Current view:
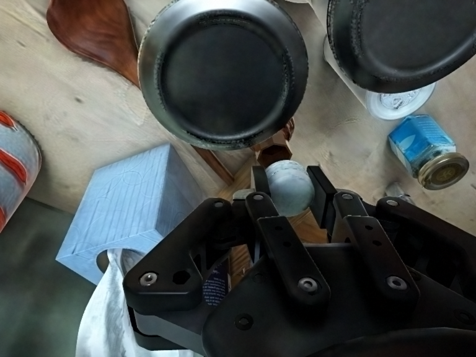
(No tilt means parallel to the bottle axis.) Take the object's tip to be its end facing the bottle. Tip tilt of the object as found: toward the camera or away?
As found, the tip is tilted 14° away from the camera.

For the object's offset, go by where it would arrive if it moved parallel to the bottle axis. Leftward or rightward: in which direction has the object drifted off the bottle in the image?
Rightward
